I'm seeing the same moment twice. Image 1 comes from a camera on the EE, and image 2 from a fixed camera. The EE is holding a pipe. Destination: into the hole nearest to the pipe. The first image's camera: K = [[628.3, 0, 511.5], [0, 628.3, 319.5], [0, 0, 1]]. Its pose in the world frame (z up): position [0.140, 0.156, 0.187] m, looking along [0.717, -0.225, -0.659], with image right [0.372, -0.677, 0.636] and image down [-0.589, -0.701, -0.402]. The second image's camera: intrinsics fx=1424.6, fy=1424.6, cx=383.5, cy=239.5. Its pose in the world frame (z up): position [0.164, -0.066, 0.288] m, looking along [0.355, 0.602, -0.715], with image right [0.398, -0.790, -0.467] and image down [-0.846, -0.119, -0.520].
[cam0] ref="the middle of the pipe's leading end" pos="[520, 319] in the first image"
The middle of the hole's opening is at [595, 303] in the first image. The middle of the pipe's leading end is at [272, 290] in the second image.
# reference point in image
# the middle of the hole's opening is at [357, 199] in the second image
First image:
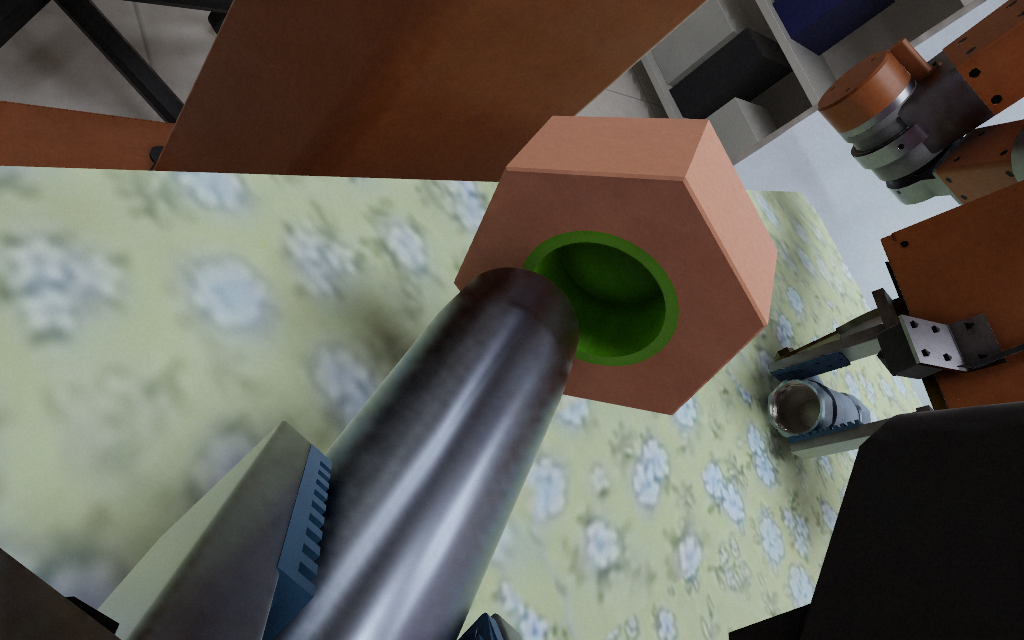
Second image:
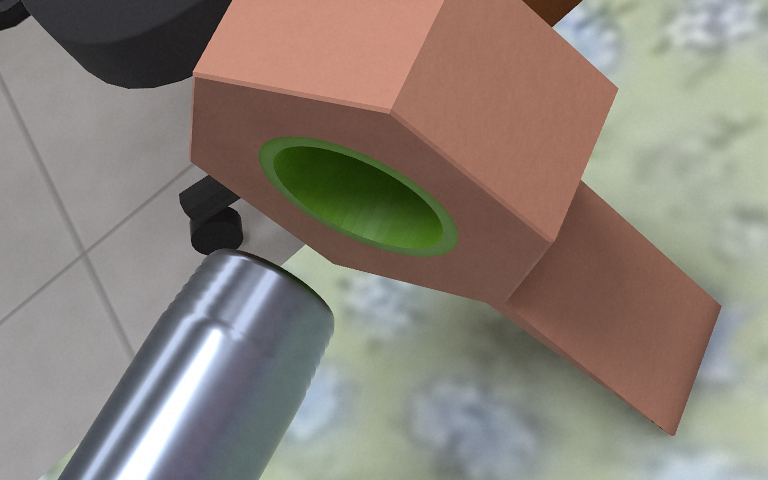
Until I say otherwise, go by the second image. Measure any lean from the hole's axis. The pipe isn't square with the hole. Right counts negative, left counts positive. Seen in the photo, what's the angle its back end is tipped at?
4.1°
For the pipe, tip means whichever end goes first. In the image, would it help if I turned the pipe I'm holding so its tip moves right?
No
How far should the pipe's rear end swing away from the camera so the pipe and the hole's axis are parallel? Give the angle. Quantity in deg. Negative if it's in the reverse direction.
2.5
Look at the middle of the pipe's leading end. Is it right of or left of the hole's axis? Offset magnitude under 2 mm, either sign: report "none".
left
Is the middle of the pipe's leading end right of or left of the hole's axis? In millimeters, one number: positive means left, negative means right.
7
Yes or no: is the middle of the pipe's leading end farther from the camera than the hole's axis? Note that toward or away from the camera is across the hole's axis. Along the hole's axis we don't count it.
yes
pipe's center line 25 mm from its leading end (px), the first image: [481, 383]
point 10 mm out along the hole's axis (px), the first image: [584, 325]
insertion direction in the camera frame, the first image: [0.37, -0.59, 0.72]
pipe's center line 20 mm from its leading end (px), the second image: [222, 374]
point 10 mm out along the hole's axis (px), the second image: [336, 242]
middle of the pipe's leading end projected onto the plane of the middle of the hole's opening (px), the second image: [315, 204]
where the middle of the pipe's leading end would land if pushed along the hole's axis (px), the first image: [549, 272]
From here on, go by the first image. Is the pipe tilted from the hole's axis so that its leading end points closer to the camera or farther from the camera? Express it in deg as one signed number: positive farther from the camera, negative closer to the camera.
4.8
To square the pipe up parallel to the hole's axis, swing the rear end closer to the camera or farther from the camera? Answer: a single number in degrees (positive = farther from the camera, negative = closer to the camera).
4.8
